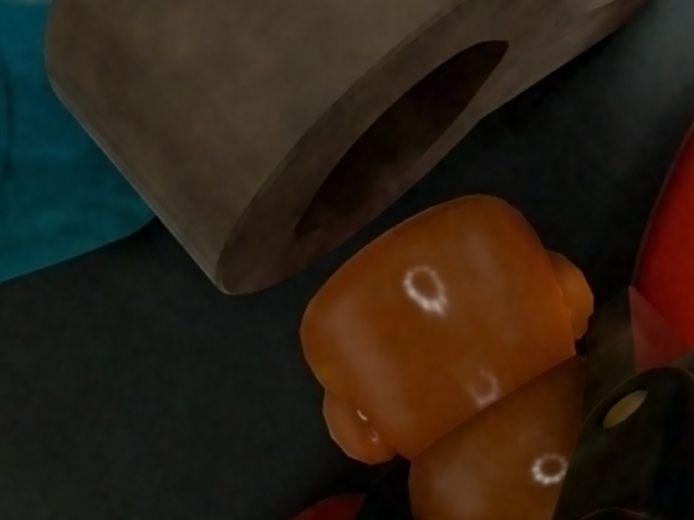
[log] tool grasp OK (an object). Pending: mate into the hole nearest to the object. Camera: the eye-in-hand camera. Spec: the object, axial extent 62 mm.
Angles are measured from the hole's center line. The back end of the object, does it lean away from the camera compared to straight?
No
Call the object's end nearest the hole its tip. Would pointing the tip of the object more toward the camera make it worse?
No
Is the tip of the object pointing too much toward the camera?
No
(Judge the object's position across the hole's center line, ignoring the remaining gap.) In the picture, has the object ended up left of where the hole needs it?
Yes
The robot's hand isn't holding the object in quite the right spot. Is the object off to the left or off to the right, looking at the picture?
It's off to the left.
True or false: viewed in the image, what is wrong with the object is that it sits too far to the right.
False
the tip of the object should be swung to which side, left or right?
left
